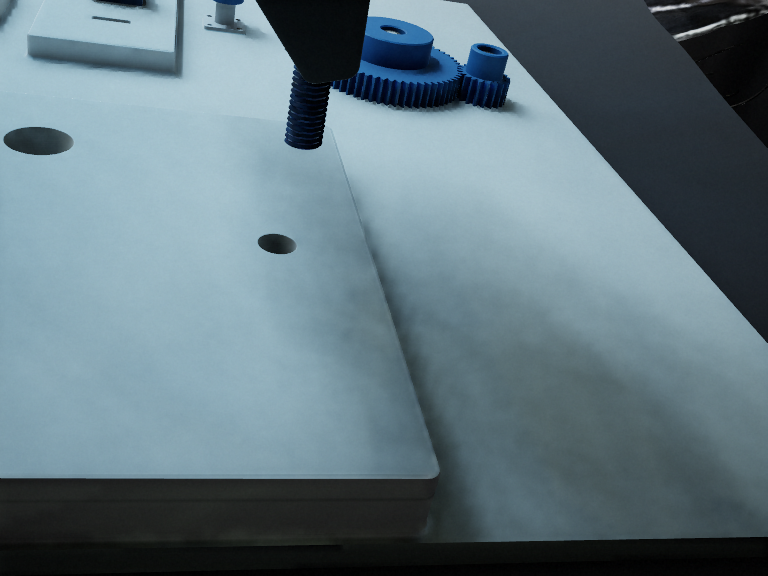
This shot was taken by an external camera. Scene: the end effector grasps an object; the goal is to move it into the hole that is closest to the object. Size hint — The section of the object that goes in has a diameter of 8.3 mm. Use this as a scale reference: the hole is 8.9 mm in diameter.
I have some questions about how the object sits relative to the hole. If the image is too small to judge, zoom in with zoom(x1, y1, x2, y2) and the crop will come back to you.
zoom(80, 60, 350, 330)
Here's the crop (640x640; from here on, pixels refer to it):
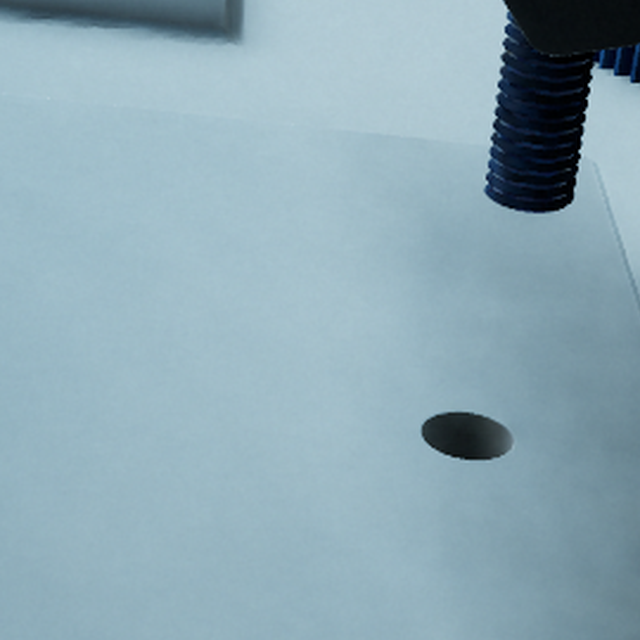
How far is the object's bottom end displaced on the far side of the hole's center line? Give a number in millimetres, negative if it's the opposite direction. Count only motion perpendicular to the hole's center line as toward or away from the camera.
0.7
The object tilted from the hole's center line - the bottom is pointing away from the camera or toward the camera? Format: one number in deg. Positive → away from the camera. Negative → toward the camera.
0
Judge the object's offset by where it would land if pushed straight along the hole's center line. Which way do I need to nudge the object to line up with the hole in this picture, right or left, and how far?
Left, 2.5 mm
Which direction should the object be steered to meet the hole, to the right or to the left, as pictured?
It should be steered to the left.
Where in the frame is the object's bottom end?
(529, 195)
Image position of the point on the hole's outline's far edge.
(471, 412)
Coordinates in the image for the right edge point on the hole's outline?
(513, 441)
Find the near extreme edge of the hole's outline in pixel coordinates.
(464, 458)
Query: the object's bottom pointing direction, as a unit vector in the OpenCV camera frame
[-0.18, 0.83, 0.53]
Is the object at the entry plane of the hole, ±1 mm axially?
no
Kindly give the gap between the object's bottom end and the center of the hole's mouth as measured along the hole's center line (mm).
26.1 mm
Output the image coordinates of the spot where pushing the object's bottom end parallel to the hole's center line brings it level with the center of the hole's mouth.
(493, 435)
